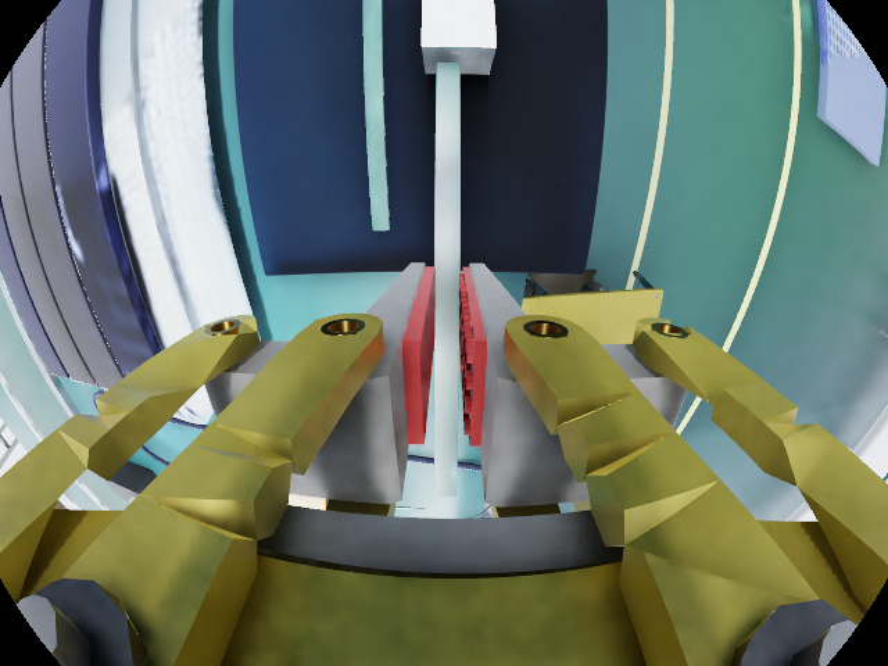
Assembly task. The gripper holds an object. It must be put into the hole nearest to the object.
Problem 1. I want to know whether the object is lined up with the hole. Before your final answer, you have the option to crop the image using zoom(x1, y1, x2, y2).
zoom(380, 10, 520, 150)
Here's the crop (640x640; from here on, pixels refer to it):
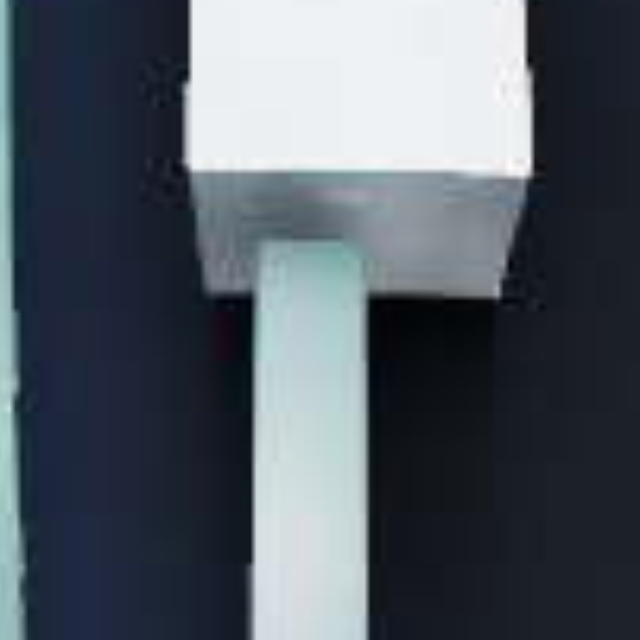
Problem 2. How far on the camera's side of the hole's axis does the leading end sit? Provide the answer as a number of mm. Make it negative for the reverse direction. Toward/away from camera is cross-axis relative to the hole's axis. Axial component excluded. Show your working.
Leading end at (310, 246), hole at (313, 195)
Gap along the axis ≈ 2.1 mm
Pushed straight in, it lands at (310, 224)
Its miss has a component of 28.8 px farther from the camera
Scale that way ≈ 6.0 px/mm
Offset = 28.8 / 6.0 = 4.8 mm
Answer: -4.8
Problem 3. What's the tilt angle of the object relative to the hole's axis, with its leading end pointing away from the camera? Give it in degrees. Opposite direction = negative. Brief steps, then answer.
Leading end at (310, 246)
30 mm back along its center line: (309, 575)
If it were straight, that would be at (311, 593)
The difference has a component of 14.2 px closer to the camera
At about 3.77 px/mm, that's 14.2 / 3.77 = 3.8 mm
Its back end leans asin(3.8 / 30) = 7° that way, so its leading end points farther from the camera
Answer: +7
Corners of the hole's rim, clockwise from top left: (252, 188), (375, 188), (373, 204), (253, 203)
